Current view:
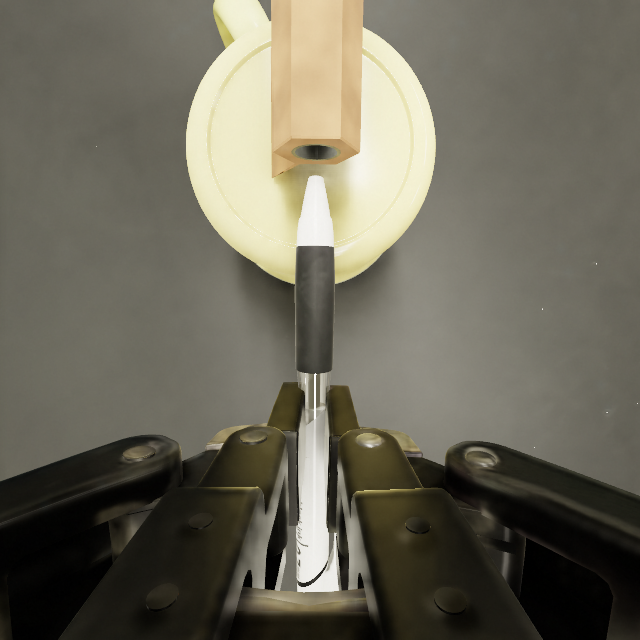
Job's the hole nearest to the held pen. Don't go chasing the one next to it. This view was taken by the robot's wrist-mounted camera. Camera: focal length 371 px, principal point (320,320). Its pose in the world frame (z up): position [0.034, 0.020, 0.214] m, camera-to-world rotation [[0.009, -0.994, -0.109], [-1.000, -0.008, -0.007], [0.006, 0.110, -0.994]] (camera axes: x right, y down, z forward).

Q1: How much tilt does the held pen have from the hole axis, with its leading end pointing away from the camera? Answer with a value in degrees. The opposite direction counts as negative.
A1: -0.3

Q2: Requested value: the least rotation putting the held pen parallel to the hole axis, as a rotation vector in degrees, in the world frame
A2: [0, 0, 0]

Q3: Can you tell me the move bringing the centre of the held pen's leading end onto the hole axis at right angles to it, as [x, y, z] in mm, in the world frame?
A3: [0.0, -0.1, 2.8]

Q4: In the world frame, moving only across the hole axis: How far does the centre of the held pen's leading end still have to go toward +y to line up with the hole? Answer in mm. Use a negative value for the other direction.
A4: 0

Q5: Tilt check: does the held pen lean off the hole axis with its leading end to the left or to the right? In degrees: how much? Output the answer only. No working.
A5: right, 0.1°

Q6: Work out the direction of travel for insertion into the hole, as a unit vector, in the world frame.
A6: [1.00, 0.00, 0.00]

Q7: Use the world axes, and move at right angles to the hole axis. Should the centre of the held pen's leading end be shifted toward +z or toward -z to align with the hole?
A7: +z

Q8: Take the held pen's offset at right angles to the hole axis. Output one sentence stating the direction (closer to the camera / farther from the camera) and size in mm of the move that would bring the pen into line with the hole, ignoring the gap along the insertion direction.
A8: Move it 3 mm closer to the camera.

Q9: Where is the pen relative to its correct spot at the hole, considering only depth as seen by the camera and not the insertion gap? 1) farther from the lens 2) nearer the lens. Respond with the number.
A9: 1
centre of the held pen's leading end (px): (315,177)
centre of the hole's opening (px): (316,152)
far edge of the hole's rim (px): (316,159)
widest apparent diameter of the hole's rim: 42 px
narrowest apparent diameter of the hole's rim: 14 px
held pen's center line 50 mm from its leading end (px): (314,358)
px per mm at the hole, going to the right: 3.8
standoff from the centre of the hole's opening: 5 mm
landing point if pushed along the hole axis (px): (316,156)
